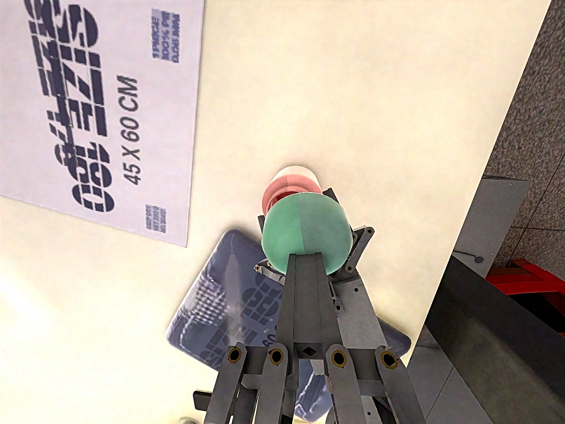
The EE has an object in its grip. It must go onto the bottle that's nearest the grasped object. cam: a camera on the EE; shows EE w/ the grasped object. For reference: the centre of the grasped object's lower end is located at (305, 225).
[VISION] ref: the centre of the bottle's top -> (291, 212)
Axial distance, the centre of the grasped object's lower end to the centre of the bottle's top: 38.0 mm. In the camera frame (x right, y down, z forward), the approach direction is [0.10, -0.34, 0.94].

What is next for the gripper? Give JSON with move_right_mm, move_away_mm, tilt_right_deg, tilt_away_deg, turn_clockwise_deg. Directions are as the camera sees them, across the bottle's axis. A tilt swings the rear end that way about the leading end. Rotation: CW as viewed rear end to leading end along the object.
{"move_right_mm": -14.3, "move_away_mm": 1.9, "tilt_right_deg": -1, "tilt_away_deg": -15, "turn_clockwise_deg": 0}
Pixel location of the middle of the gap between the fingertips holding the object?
(306, 266)
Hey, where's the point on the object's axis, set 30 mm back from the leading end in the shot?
(306, 249)
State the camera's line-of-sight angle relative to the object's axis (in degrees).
39°
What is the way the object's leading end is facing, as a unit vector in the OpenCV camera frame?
[0.08, -0.57, 0.82]
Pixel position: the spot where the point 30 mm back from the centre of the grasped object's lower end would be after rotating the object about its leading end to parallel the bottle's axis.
(305, 241)
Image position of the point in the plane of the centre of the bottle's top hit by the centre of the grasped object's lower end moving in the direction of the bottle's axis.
(304, 211)
